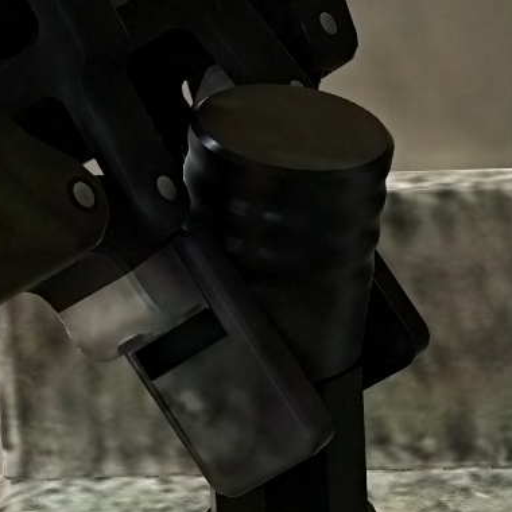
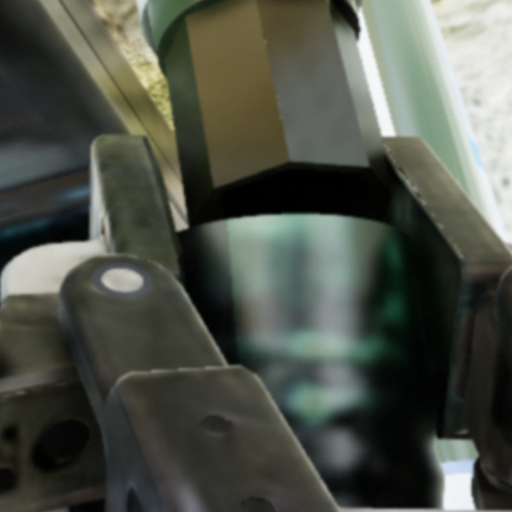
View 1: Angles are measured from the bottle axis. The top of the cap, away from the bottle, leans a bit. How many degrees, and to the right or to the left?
10° to the right
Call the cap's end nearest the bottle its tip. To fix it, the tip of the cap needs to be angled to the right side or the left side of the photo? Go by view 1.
It needs to be angled to the right side.
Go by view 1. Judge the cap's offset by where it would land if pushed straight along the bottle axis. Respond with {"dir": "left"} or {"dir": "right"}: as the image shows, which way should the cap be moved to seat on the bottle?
{"dir": "right"}
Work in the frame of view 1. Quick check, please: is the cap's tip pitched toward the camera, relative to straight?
No
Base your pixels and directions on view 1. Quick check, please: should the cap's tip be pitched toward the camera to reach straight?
Yes
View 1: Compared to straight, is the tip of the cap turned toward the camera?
No
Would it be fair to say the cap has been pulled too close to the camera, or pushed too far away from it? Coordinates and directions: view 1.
pulled
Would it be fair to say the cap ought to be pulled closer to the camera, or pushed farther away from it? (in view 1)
pushed
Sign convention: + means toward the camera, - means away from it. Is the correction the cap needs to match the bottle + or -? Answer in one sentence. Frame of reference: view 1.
The correction is -.
